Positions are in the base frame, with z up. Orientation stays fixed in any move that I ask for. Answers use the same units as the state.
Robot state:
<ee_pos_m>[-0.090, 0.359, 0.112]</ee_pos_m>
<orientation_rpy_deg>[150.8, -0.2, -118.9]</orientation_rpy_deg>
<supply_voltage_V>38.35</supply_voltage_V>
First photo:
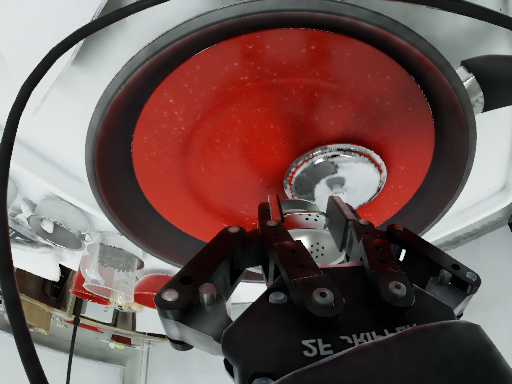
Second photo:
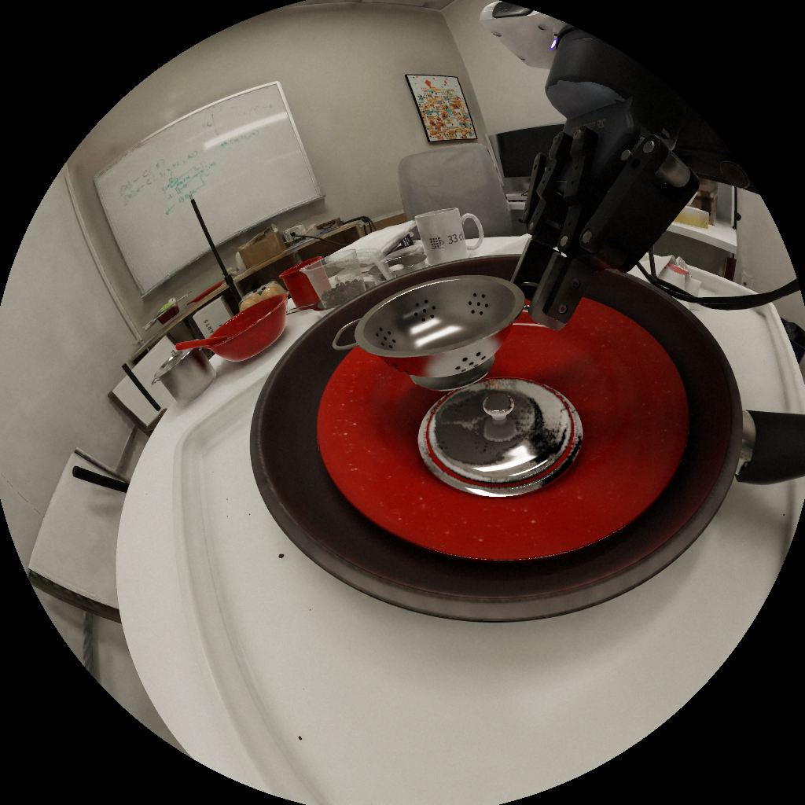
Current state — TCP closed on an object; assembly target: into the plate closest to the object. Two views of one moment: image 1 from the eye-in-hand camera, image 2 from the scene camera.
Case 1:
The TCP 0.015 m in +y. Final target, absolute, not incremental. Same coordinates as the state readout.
[-0.090, 0.374, 0.112]
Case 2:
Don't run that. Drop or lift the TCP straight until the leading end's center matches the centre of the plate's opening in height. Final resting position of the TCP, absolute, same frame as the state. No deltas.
[-0.090, 0.359, 0.105]
